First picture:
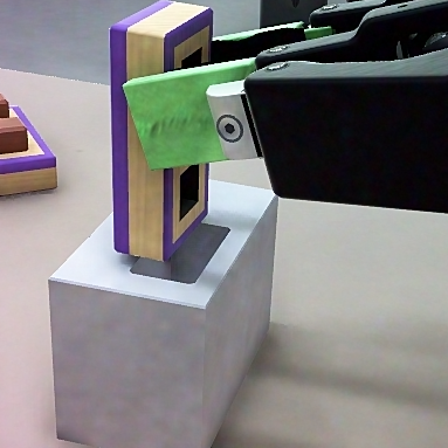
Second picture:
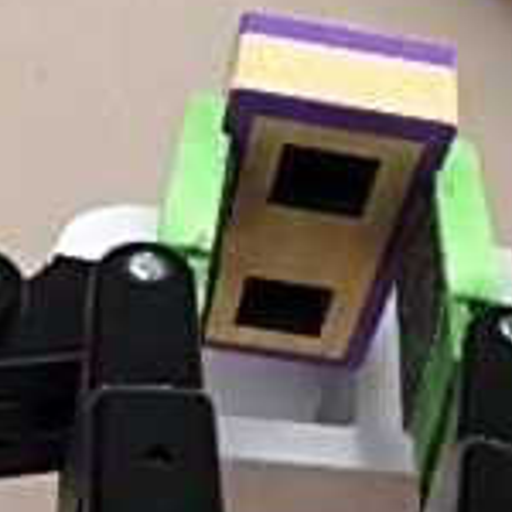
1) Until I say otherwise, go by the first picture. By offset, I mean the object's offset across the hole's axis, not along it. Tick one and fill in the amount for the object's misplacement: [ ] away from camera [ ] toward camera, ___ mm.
Away from camera, 4 mm

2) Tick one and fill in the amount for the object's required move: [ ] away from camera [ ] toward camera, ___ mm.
Toward camera, 4 mm

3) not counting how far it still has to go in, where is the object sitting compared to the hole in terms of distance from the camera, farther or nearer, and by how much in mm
farther, 4 mm

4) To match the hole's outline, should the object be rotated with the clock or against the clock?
against

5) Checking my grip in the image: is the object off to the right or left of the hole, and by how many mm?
Left, 6 mm
